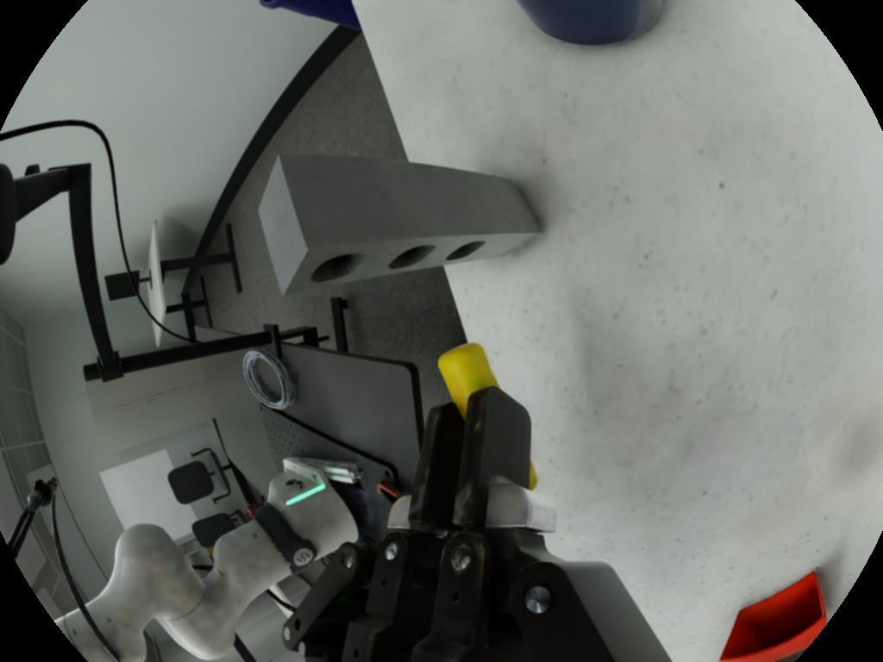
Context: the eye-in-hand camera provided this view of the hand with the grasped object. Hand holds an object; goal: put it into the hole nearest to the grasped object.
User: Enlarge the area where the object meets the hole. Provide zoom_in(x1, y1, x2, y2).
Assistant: zoom_in(290, 190, 550, 450)
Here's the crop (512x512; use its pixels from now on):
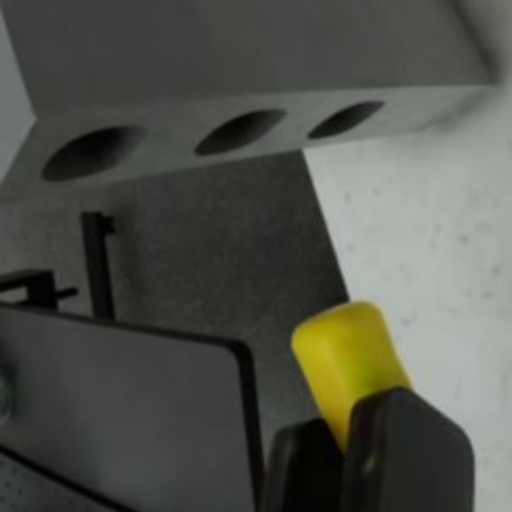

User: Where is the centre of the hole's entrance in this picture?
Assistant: (240, 132)

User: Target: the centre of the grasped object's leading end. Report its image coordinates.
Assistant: (328, 311)

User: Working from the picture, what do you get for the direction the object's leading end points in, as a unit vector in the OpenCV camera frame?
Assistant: [-0.41, -0.91, 0.00]

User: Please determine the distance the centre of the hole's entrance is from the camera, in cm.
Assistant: 10.7 cm

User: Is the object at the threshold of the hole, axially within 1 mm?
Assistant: no

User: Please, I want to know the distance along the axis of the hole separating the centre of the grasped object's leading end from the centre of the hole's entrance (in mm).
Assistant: 32.0 mm

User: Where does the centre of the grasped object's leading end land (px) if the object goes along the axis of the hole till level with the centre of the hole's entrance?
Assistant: (243, 124)

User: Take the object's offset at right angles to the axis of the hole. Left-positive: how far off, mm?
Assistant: -0.9 mm

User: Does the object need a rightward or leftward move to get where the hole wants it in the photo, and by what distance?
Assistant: Leftward, 0.9 mm

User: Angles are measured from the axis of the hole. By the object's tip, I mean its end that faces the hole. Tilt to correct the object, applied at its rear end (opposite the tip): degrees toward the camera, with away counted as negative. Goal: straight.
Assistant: 5°

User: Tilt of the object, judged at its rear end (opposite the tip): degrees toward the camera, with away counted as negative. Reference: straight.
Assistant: -5°

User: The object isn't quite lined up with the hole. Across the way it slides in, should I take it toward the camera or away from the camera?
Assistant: away
